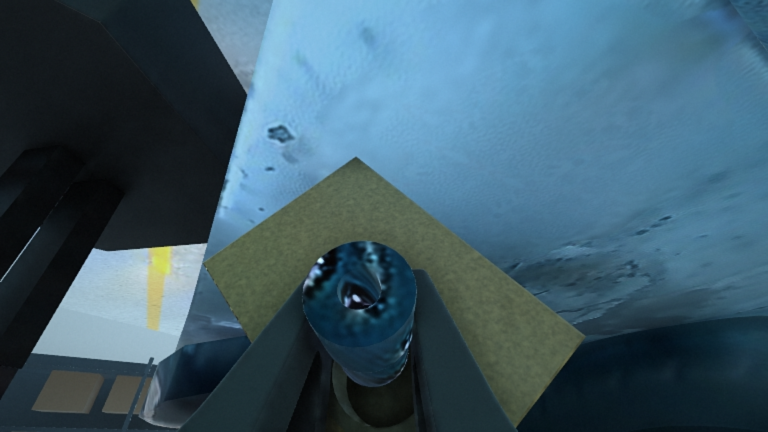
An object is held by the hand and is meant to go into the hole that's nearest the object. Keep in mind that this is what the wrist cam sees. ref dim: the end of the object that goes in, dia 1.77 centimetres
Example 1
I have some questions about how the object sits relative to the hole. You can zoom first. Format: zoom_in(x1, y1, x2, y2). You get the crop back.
zoom_in(290, 192, 530, 432)
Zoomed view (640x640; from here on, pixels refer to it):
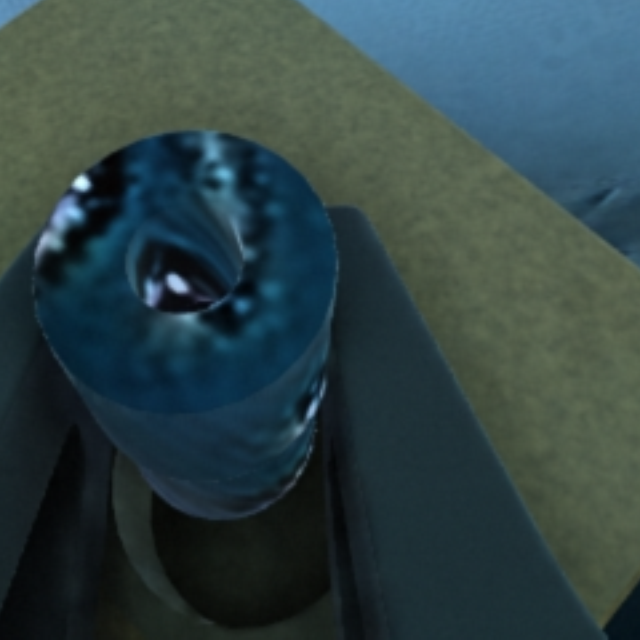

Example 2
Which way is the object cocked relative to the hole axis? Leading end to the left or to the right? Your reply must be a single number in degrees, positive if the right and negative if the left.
-3.3

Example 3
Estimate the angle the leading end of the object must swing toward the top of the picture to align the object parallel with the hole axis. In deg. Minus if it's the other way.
3.6

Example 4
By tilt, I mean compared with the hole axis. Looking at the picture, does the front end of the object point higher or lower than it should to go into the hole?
lower

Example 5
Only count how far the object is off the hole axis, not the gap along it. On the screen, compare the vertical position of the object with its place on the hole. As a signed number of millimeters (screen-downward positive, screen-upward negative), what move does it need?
+4 mm
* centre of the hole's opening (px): (241, 473)
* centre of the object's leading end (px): (223, 418)
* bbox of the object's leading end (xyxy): [130, 328, 315, 520]
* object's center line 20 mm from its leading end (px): (203, 334)
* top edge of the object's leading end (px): (225, 327)
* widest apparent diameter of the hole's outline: 287 px
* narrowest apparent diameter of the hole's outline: 258 px
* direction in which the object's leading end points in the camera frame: [0.05, 0.62, 0.79]
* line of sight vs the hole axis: 11.3 degrees
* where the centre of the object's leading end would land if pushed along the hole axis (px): (225, 422)
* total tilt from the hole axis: 4.9 degrees
